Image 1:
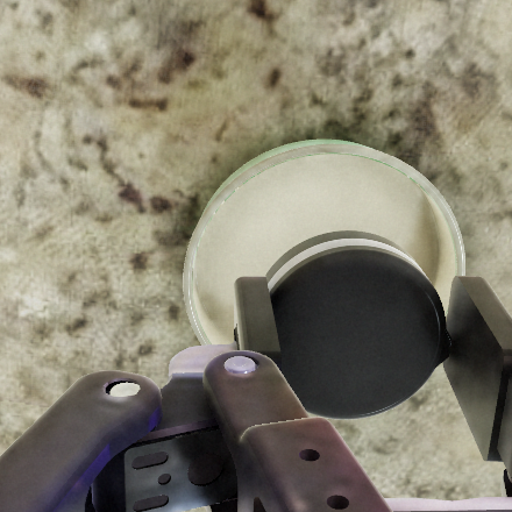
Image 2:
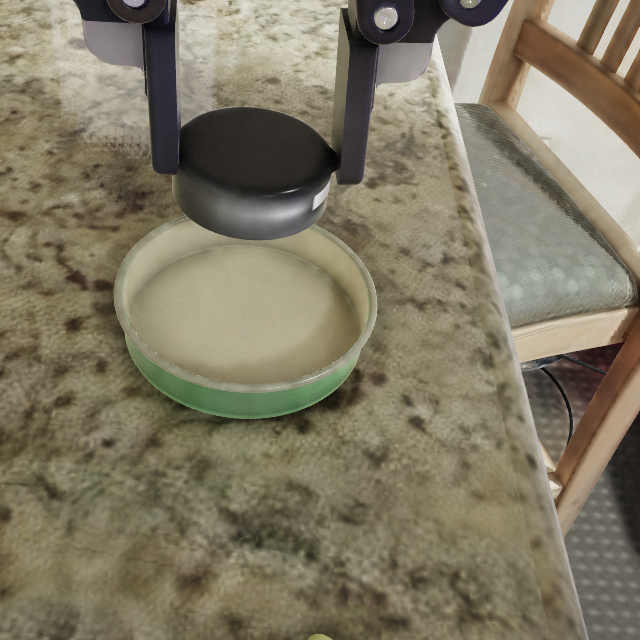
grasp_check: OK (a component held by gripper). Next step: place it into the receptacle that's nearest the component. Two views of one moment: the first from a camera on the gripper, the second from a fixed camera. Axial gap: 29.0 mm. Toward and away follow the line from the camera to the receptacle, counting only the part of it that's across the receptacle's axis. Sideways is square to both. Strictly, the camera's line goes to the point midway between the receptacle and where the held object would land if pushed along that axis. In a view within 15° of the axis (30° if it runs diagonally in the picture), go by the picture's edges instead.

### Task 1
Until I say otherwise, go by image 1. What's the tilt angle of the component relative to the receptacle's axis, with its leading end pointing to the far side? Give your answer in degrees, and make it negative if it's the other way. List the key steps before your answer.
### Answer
If it were straight, the component would be seen about 28° from end-on
It's seen about 28° from end-on
Its back end leans 28 - 28 = 0°
So: 0
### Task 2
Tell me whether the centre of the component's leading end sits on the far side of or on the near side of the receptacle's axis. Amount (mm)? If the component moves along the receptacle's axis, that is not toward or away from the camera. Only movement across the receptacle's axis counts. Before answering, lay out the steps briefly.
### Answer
Image 1: leading end at (341, 313), receptacle at (324, 284)
Image 2: leading end at (250, 192), receptacle at (248, 286)
Let g be the gap along the axis, d the offset away from image 1's camera, and s the offset to the right in image 1
s ≈ 1.1 mm
In image 1 it looks 7.5 mm out along the axis: 0.43 g + 0.9 d - 0.01 s = 7.5
In image 2 it looks 24.7 mm out along the axis: 0.73 g - 0.61 d + 0.31 s = 24.7
Solving: g = 28.8 mm, d = -5.4 mm
So: near side, 5.4 mm
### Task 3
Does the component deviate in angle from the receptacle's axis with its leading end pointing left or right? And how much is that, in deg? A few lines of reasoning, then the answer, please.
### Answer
Leading end at (341, 313)
10 mm back along its center line: (349, 333)
If it were straight, that would be at (349, 333)
The difference has a component of 0.6 px right
At about 4.7 px/mm, that's 0.6 / 4.7 = 0.1 mm
Its back end leans asin(0.1 / 10) = 1° that way, so its leading end points left
So: left, 1°
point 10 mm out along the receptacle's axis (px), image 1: (330, 299)
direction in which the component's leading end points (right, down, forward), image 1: [-0.02, -0.37, 0.93]
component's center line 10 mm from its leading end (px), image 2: (253, 159)
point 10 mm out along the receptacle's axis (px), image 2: (250, 260)
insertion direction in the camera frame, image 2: [-0.12, 0.69, 0.71]
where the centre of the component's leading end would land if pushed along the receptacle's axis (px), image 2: (244, 273)
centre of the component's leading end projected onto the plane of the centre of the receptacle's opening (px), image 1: (321, 265)
